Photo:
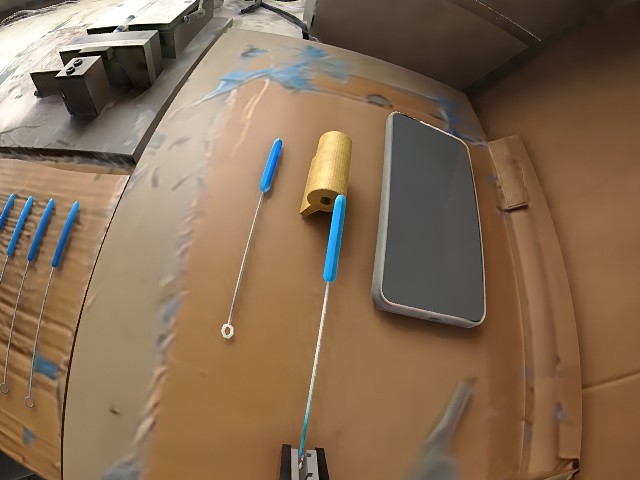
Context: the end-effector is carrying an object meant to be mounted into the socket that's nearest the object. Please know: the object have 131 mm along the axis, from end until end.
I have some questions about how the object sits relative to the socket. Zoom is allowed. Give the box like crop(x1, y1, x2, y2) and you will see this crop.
crop(290, 160, 390, 260)
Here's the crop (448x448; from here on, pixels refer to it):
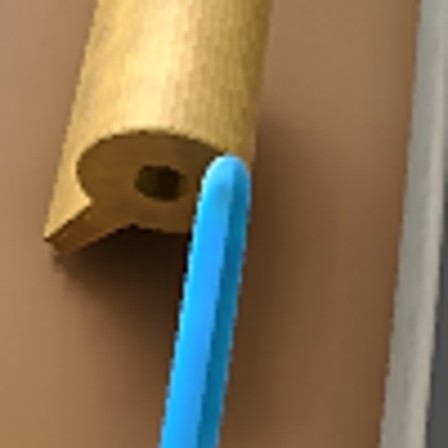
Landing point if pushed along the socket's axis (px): (231, 152)
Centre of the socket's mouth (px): (161, 183)
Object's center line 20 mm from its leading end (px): (207, 319)
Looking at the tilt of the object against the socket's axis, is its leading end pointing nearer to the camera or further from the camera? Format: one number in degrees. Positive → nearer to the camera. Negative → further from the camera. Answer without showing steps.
5
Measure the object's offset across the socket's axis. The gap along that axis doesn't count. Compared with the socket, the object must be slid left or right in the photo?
Left
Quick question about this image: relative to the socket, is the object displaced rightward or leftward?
It's displaced rightward.
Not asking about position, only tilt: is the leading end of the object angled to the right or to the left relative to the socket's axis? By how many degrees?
0 degrees
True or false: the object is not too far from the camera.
True
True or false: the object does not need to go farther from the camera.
False
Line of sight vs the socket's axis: 55 degrees
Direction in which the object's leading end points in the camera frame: [0.16, -0.91, 0.38]
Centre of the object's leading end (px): (230, 161)
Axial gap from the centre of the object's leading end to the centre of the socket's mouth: 1.4 mm
